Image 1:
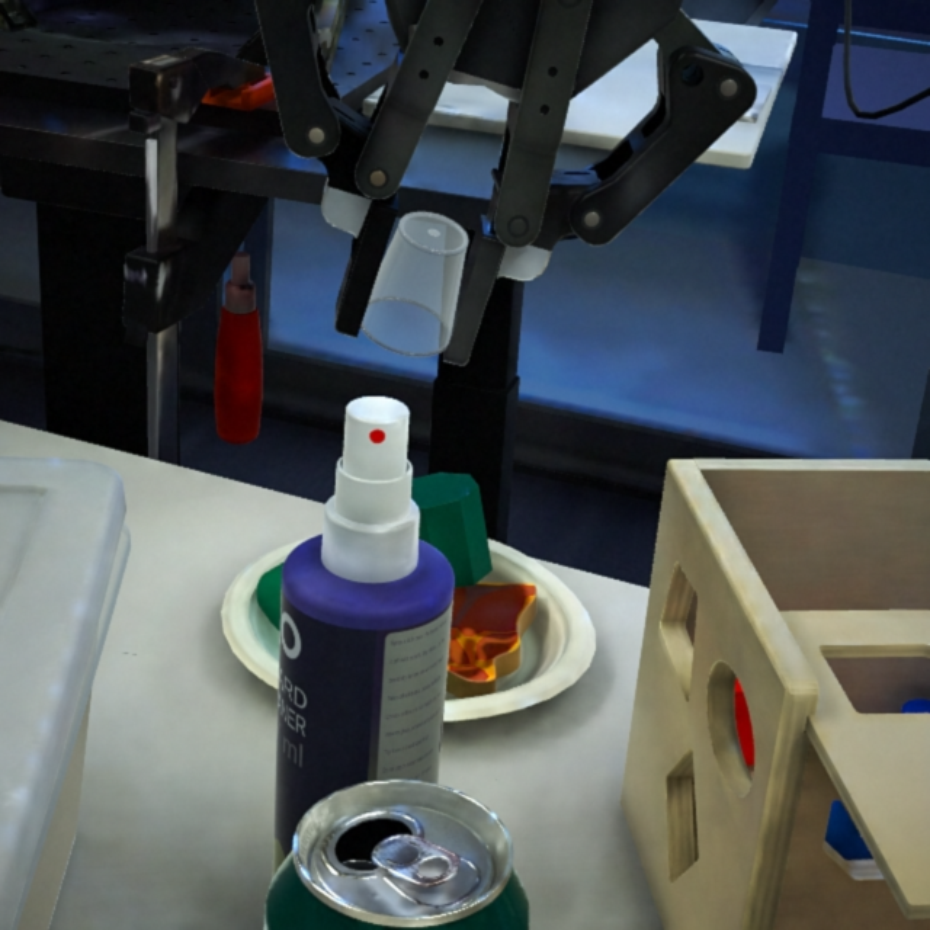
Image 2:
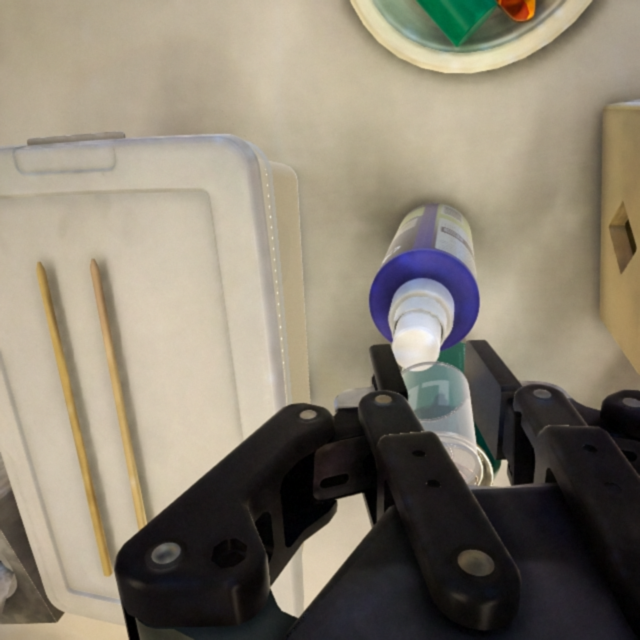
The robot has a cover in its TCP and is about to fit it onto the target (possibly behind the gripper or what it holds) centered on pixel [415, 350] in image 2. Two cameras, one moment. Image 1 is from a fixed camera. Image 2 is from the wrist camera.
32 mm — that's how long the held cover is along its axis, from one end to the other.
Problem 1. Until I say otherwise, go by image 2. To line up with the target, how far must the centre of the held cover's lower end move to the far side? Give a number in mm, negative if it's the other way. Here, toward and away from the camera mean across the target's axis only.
-2
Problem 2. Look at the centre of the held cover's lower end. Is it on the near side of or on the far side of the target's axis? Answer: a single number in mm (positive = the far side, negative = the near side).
2
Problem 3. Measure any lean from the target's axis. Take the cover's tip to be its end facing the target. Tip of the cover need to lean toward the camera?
No
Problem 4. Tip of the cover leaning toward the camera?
Yes
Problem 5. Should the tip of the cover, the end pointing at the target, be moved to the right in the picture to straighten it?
Yes
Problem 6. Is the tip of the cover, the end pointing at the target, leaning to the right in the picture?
No
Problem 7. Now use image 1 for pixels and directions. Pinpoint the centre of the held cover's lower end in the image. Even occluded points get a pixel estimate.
(404, 327)
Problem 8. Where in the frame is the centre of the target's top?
(377, 408)
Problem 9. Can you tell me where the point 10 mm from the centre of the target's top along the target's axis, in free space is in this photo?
(379, 375)
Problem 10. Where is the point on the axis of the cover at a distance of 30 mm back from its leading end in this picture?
(432, 236)
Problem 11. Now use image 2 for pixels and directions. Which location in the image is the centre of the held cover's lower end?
(428, 392)
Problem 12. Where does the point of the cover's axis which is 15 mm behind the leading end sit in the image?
(435, 425)
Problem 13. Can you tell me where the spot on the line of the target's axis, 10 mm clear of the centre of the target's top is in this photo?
(413, 362)
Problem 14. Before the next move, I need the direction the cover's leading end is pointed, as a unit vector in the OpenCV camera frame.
[0.02, -0.56, 0.83]
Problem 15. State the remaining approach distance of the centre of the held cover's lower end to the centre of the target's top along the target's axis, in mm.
26 mm
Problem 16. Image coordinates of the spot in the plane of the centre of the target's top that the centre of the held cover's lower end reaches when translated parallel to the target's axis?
(431, 358)
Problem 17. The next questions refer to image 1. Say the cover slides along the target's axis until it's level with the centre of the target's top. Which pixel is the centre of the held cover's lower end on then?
(398, 413)
